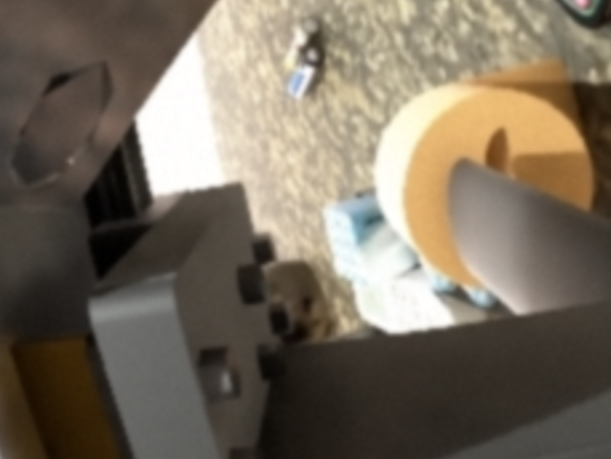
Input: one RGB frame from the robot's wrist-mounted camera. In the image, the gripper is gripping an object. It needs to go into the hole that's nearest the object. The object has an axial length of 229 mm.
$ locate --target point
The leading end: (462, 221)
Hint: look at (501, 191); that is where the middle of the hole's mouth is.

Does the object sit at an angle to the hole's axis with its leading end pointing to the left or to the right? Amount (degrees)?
1° right

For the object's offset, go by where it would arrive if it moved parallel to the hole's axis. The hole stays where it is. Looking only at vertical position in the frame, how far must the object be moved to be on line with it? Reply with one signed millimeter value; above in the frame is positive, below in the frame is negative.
+7.2 mm

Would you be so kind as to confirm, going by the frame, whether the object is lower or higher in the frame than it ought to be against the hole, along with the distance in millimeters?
Lower, 7.2 mm

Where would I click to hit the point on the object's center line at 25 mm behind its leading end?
(487, 240)

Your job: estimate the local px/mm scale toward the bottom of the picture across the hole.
3.1

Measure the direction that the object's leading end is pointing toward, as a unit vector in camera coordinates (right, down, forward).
[-0.20, -0.02, 0.98]

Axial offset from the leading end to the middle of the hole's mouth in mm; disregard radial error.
7.2 mm

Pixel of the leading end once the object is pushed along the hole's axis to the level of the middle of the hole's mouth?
(456, 216)

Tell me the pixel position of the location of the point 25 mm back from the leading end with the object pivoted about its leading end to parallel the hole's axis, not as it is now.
(488, 240)
